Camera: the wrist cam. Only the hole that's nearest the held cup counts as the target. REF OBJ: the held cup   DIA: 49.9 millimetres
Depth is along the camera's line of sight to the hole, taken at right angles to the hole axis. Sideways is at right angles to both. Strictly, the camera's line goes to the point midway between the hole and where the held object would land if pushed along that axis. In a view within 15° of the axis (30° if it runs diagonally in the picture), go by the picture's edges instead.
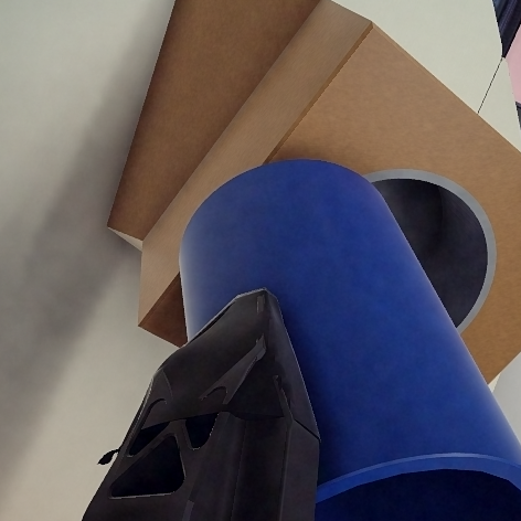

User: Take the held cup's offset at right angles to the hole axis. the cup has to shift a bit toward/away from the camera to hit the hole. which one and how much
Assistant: away, 23 mm
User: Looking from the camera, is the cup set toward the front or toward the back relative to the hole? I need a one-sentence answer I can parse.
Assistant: It is set toward the front.
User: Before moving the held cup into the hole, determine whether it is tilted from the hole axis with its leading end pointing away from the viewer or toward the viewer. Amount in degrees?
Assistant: 11 degrees toward
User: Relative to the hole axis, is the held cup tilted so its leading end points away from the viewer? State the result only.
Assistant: No
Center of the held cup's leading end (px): (289, 253)
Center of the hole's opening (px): (387, 278)
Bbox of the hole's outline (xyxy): [283, 178, 487, 365]
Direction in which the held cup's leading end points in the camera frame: [-0.21, -0.61, 0.76]
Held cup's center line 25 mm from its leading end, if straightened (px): (309, 310)
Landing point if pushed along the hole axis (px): (284, 241)
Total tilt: 11 degrees
